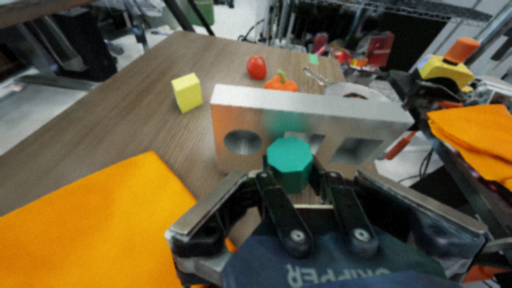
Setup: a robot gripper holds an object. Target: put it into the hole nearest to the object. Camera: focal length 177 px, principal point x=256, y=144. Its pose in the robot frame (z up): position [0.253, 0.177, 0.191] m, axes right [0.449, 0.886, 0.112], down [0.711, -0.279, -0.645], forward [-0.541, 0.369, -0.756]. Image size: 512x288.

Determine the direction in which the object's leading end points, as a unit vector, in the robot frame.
[-0.89, 0.45, -0.01]

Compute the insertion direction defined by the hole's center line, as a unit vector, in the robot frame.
[-0.88, 0.47, 0.00]

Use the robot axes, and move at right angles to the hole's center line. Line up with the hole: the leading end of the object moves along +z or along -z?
+z

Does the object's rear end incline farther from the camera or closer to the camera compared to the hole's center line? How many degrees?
0°

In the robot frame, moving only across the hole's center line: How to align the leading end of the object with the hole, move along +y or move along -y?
+y

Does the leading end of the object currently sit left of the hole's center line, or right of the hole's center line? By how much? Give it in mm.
left, 12 mm

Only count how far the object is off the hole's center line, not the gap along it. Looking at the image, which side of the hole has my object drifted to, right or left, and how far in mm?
Left, 12 mm

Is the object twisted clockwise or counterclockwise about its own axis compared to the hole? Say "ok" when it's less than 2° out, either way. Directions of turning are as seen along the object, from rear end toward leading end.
counterclockwise

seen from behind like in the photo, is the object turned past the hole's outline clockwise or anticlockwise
anticlockwise

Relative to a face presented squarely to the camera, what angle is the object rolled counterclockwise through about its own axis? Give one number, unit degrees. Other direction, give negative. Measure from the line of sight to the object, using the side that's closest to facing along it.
-3

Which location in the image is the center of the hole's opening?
x=299, y=147

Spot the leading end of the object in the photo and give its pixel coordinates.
x=287, y=150

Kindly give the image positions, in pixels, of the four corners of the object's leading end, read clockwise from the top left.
x=276, y=138, x=296, y=135, x=296, y=161, x=279, y=163

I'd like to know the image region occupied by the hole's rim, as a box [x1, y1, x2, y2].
[276, 131, 326, 161]

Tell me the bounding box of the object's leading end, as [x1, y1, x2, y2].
[276, 135, 296, 163]

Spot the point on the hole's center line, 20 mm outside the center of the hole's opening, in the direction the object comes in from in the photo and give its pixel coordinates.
x=302, y=164

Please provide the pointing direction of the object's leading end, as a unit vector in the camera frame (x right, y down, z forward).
[0.00, -0.75, 0.66]

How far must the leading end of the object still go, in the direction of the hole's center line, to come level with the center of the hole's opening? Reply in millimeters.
2 mm

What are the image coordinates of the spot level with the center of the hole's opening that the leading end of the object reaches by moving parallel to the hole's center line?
x=287, y=149
